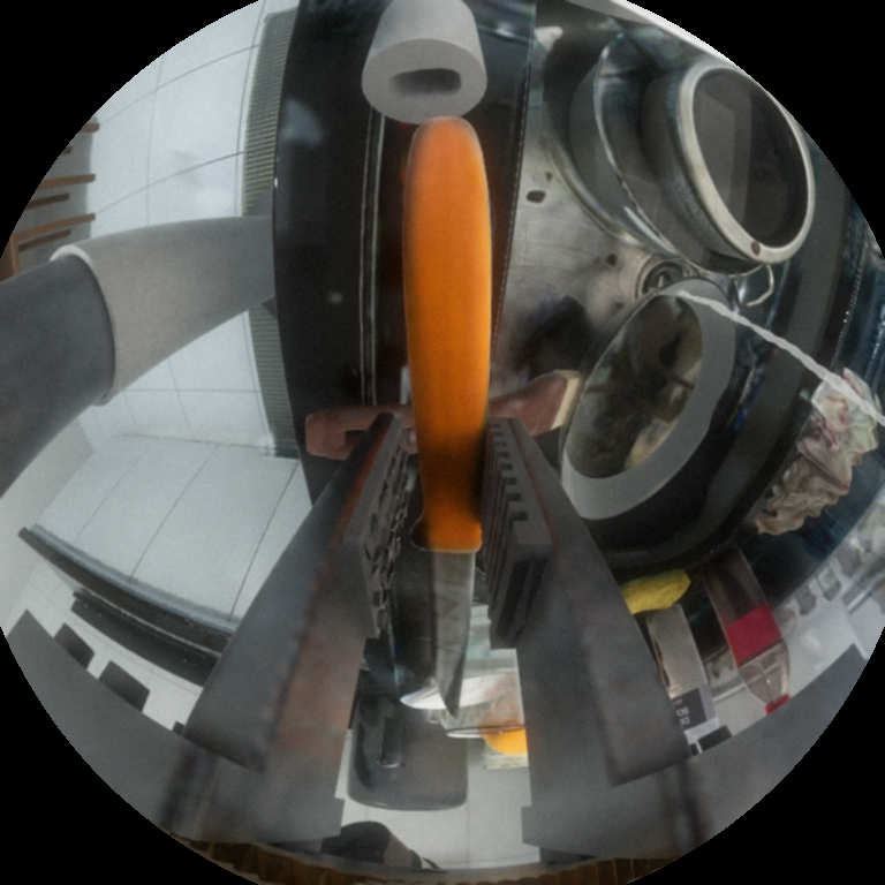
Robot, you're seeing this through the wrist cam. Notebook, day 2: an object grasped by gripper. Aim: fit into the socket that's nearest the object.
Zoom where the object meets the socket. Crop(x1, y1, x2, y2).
crop(280, 0, 610, 330)
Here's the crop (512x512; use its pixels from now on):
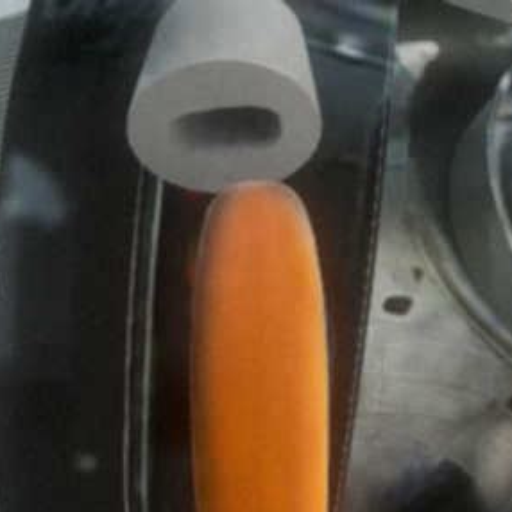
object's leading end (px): (255, 190)
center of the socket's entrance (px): (223, 131)
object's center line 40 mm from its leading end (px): (263, 451)
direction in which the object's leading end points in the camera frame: [-0.02, -0.94, -0.34]
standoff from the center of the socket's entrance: 17.5 mm
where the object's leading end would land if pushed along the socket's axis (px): (254, 132)

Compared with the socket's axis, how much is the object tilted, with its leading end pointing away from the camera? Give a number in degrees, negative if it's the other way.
-16

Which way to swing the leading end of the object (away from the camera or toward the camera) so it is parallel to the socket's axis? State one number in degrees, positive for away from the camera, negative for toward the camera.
16

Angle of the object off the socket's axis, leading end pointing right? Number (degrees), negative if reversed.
-1
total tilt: 16°
